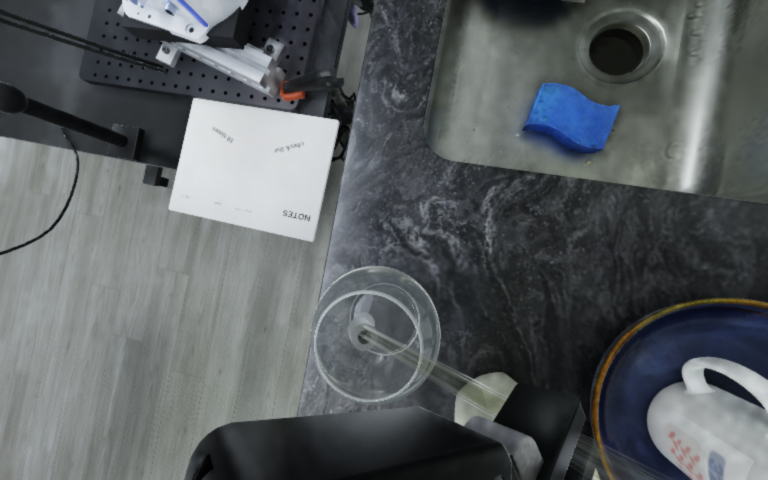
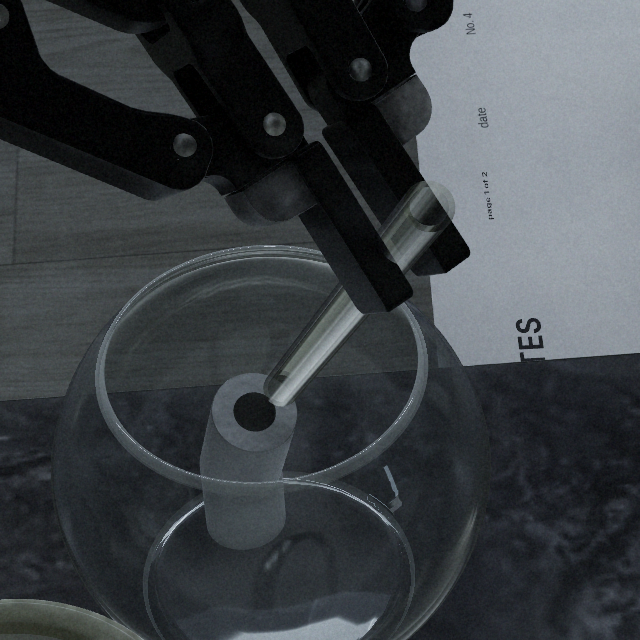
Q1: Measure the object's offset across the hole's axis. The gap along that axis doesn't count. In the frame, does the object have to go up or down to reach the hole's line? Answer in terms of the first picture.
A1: It has to go down in the frame.

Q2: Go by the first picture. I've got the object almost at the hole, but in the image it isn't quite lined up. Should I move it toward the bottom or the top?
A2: bottom

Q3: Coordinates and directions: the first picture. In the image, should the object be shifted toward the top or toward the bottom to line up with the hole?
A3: Toward the bottom

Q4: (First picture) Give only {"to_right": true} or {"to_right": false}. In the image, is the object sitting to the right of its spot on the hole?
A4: {"to_right": false}

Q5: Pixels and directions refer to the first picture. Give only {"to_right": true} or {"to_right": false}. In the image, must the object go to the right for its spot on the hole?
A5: {"to_right": true}

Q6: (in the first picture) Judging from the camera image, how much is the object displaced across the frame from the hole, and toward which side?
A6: 2 mm toward the left

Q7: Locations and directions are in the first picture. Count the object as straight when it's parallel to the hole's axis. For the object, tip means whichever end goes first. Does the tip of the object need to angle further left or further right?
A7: Further right

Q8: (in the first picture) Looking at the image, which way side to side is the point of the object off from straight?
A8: Left

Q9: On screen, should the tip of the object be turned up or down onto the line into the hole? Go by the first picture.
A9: down

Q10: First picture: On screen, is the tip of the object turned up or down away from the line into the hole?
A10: up

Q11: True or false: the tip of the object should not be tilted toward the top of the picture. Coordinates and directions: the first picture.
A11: True
